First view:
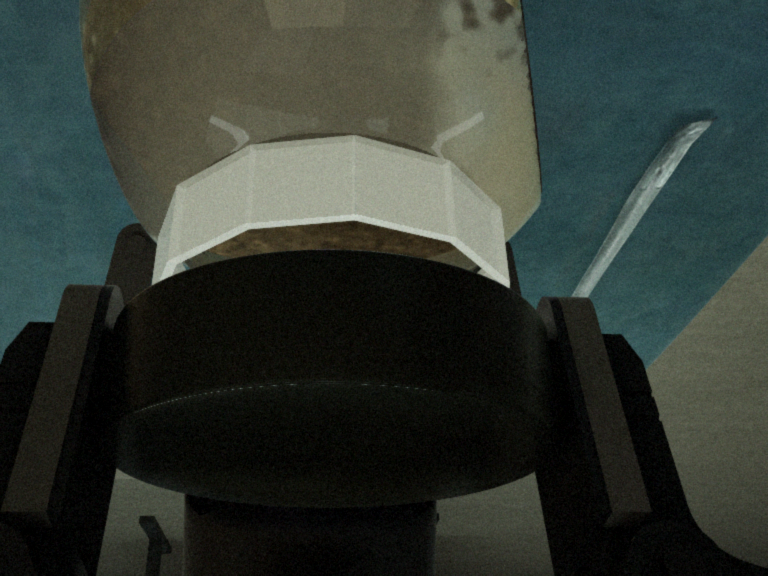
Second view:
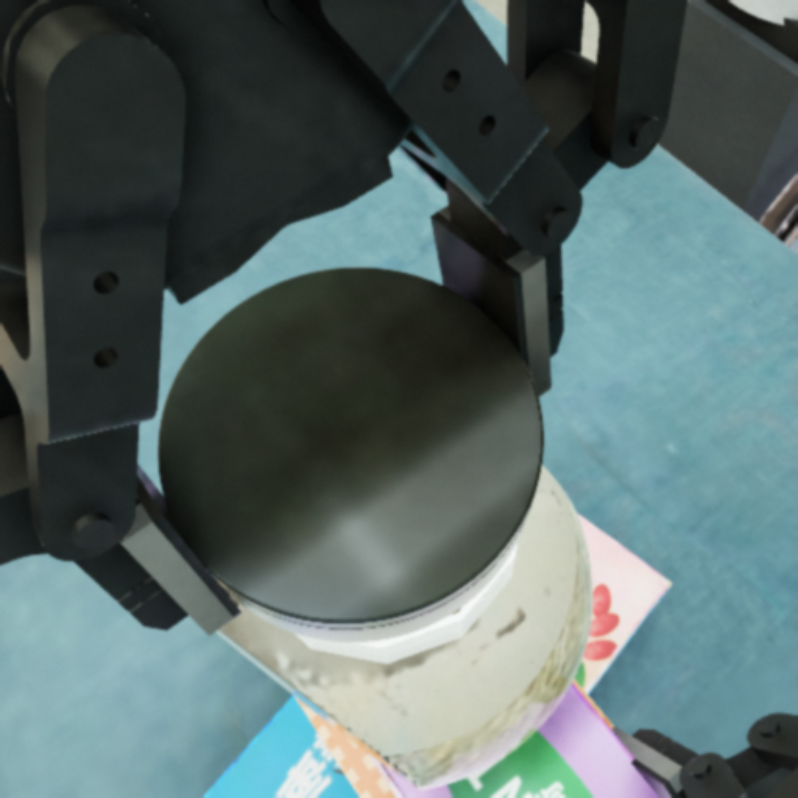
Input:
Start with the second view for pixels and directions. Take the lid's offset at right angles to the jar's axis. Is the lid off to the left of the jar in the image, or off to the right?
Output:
It's off to the left.
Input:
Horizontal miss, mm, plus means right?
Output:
-2 mm
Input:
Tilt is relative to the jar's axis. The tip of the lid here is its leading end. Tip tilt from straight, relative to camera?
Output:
4° away from the camera.
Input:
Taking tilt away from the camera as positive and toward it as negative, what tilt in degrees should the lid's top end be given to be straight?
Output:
+4°
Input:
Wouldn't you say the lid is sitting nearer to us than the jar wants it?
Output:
No
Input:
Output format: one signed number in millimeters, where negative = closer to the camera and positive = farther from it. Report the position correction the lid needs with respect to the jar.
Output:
-3
